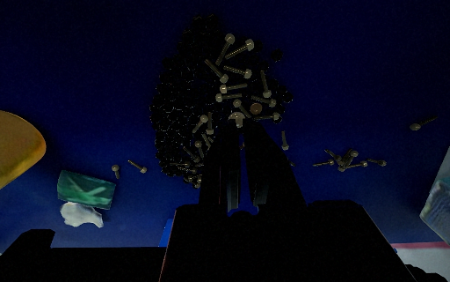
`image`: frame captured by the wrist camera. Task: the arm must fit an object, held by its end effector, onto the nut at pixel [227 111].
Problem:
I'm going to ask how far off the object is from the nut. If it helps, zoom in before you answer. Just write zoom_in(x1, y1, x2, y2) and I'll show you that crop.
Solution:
zoom_in(180, 50, 280, 150)
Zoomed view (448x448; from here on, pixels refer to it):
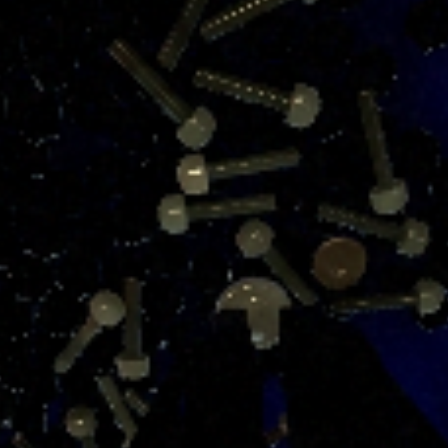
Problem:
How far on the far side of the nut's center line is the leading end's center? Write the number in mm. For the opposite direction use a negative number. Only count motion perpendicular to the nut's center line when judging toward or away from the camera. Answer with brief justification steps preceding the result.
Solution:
Leading end at (252,311), nut at (210,274)
Gap along the axis ≈ 25.7 mm
Pushed straight on, it lands at (241,247)
Its miss has a component of 21.9 px nearer to the camera
Scale that way ≈ 5.14 px/mm
Offset = 21.9 / 5.14 = 4.3 mm
Answer: -4.3
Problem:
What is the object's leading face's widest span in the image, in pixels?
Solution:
76
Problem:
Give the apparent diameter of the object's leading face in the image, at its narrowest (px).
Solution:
67
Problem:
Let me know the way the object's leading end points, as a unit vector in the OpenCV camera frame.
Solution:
[-0.02, -0.59, 0.81]
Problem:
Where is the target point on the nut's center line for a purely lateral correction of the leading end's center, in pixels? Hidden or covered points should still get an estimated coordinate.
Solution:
(215,341)
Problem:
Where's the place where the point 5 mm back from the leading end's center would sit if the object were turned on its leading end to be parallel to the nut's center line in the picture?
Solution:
(255,327)
